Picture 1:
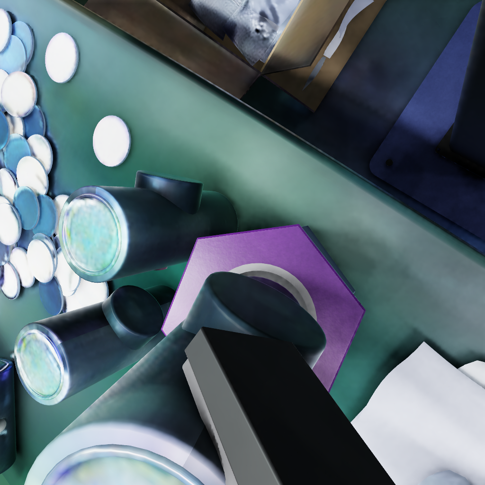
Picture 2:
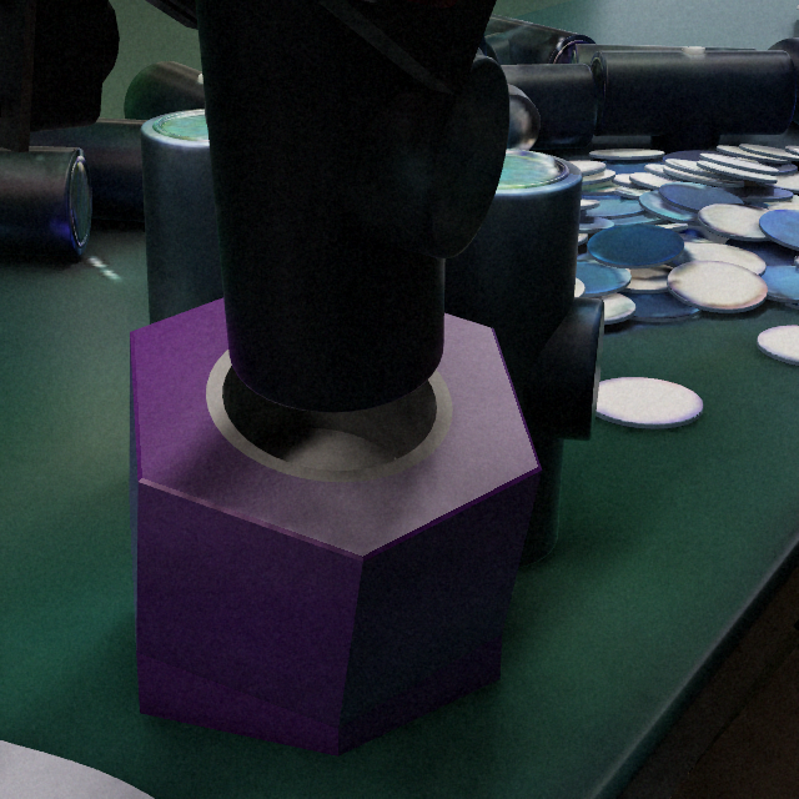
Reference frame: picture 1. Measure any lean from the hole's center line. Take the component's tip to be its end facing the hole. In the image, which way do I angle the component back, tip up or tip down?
Tip down
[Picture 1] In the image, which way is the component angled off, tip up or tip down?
Tip up
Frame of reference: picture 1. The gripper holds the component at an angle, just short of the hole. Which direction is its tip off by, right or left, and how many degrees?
Right, 3 degrees
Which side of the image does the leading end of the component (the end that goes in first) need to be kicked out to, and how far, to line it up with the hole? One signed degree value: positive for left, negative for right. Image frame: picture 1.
3°
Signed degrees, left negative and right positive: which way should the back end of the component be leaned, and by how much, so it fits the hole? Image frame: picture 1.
+3°
